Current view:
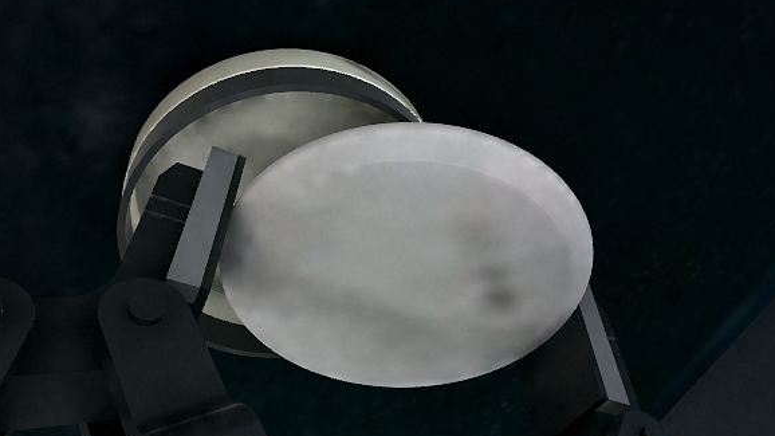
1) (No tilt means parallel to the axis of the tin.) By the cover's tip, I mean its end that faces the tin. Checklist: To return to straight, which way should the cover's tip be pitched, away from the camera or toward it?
The tip should be pitched 5° away from the camera.

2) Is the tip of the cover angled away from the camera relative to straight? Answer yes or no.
no

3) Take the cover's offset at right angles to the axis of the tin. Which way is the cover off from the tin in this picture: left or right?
right

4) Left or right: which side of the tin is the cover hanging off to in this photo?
right

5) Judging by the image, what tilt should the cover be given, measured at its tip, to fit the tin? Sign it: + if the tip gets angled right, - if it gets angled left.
-13°

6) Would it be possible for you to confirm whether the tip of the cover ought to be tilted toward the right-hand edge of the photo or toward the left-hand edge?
It ought to be tilted toward the left-hand edge.
